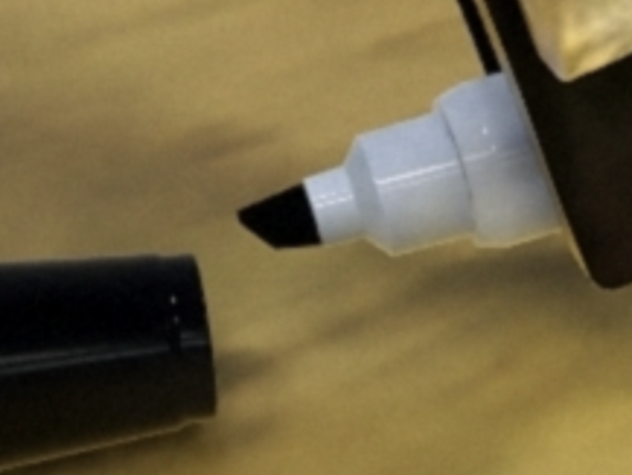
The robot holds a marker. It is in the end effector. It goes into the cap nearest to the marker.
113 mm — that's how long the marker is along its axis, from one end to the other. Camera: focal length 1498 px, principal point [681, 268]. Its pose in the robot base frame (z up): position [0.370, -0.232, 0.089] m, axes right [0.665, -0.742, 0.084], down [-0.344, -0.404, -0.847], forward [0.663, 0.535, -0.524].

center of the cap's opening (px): [205, 335]
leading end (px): [240, 227]
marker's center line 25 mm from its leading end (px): [494, 155]
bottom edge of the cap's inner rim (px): [215, 406]
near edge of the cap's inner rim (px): [210, 337]
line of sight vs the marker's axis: 89 degrees
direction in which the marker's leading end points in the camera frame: [-0.93, 0.29, -0.24]
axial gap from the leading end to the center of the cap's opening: 5 mm
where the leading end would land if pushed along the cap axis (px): [188, 233]

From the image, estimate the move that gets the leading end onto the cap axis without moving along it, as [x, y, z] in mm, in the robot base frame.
[-3.9, -8.0, -5.5]

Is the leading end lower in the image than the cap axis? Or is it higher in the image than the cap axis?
higher

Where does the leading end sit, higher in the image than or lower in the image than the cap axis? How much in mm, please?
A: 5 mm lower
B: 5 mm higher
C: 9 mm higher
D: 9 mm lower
C

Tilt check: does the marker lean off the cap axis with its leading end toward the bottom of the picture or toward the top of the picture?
down

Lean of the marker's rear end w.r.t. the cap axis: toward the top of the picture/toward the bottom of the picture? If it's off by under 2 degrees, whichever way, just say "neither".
up

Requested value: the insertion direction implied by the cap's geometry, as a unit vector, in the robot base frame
[-0.90, 0.44, 0.00]

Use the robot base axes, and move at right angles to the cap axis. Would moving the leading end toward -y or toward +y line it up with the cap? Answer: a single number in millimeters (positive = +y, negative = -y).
-8

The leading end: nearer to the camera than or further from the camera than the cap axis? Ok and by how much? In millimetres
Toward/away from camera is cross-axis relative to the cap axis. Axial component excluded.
Unclear from this view: probably between 1 mm nearer and 15 mm further. I'd look again from closer, or from another side.

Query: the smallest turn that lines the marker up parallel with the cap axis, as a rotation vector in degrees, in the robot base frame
[5, 10, 1]
